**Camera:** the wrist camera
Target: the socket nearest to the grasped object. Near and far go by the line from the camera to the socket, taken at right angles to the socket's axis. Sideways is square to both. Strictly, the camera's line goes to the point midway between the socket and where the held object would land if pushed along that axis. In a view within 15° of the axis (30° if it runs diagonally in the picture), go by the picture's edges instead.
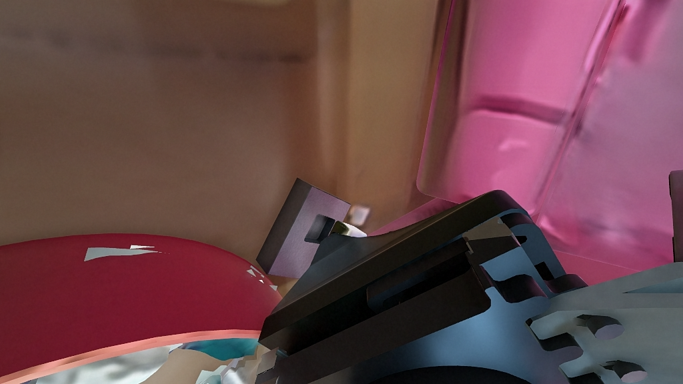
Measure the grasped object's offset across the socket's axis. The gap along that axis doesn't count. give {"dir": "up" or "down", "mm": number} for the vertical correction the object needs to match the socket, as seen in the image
{"dir": "down", "mm": 3.9}
